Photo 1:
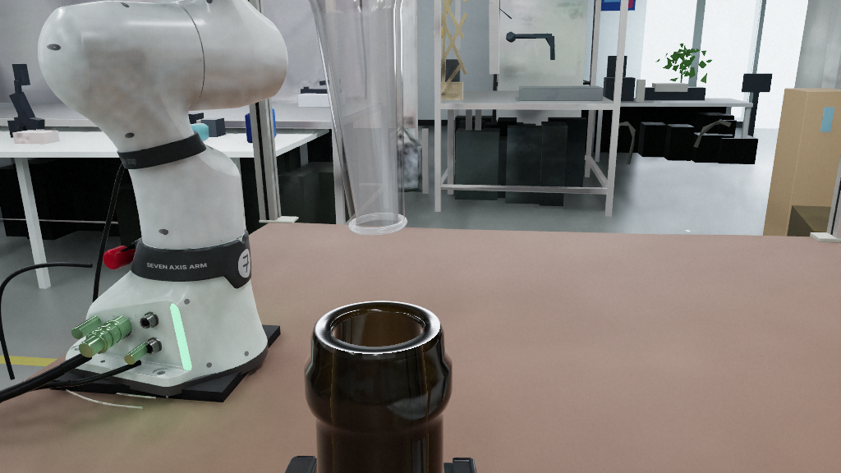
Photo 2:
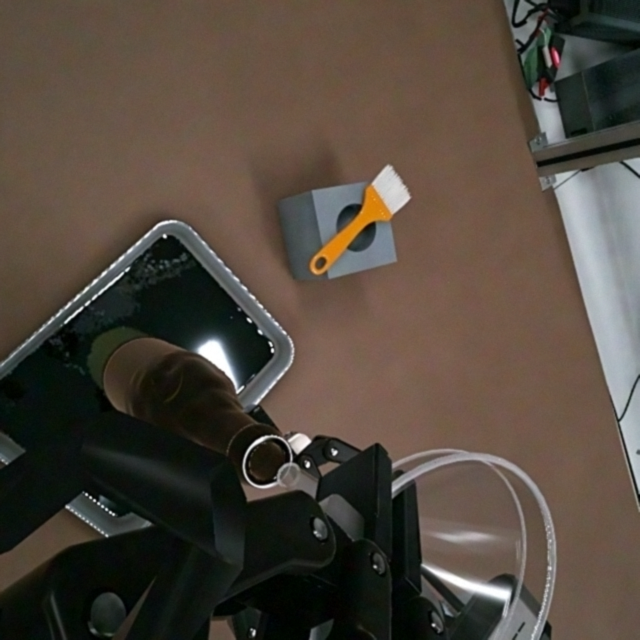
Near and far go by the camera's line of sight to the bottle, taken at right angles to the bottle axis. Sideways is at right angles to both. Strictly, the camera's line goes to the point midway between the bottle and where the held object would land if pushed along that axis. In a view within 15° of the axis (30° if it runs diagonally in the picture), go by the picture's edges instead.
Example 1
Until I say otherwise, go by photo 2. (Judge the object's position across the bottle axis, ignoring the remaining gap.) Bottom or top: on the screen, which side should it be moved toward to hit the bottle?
bottom
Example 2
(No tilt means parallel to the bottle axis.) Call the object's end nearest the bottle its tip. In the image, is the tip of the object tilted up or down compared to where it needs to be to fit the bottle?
up
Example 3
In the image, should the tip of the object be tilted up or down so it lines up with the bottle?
down
